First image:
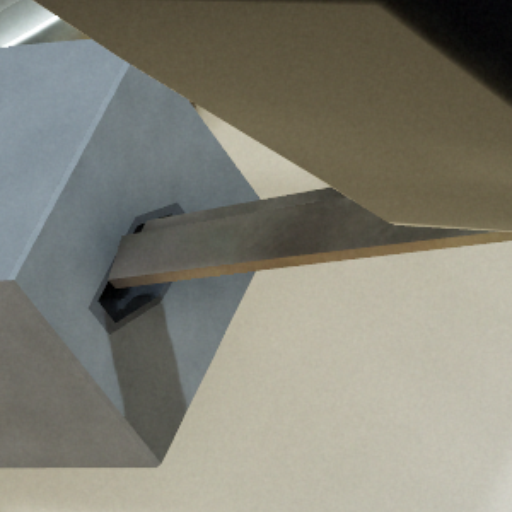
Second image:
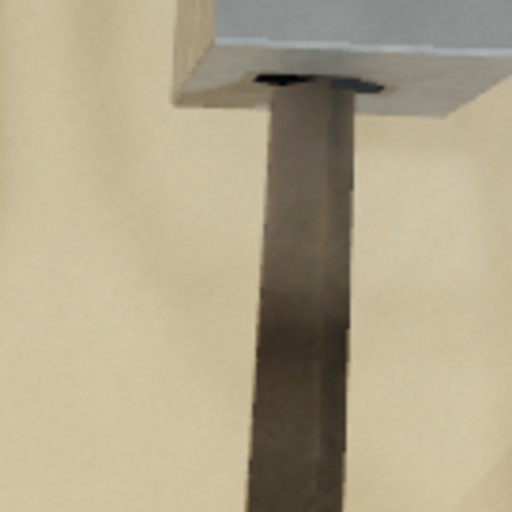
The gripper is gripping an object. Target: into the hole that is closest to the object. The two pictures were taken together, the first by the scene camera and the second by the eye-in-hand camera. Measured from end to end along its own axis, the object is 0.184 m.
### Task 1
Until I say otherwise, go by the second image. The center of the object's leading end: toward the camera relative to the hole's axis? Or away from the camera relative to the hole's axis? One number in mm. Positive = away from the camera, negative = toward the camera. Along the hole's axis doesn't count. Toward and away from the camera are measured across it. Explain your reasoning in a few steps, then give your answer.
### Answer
The second image: leading end at (313, 81), hole at (319, 84)
The first image: leading end at (124, 255), hole at (144, 268)
Let g be the gap along the axis, d the offset away from the second image's camera, and s the offset to the right in the second image
s ≈ -0.6 mm
In the second image it looks -0.3 mm out along the axis: 0.98 g + 0.21 d = -0.3
In the first image it looks -1.4 mm across the axis (down is positive): 0.49 d - 0.87 s = -1.4
Solving: g = 0.5 mm, d = -3.9 mm
=> -3.9
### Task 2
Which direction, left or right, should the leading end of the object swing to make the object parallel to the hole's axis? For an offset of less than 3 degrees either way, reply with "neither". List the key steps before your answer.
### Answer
Leading end at (313, 81)
30 mm back along its center line: (302, 372)
If it were straight, that would be at (290, 374)
The difference has a component of 12.4 px right
At about 9.22 px/mm, that's 12.4 / 9.22 = 1.3 mm
Its tail end leans asin(1.3 / 30) = 2° that way, so its leading end points left
=> neither
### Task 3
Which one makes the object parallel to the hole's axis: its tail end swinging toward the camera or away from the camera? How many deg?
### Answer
away, 5 degrees
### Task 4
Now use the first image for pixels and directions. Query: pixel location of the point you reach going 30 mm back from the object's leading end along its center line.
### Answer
(352, 219)
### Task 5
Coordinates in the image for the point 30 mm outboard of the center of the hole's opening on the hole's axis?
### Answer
(383, 258)
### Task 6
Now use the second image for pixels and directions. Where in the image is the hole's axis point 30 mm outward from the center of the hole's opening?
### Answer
(296, 371)
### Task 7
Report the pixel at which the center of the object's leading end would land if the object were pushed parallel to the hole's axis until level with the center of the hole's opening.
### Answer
(314, 75)
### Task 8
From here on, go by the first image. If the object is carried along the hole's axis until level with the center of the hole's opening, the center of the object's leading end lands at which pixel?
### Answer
(120, 255)
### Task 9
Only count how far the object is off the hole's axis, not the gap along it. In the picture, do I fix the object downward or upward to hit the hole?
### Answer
Fix it downward in the picture.
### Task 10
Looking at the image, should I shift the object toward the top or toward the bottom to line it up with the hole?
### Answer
Shift it toward the bottom of the image.
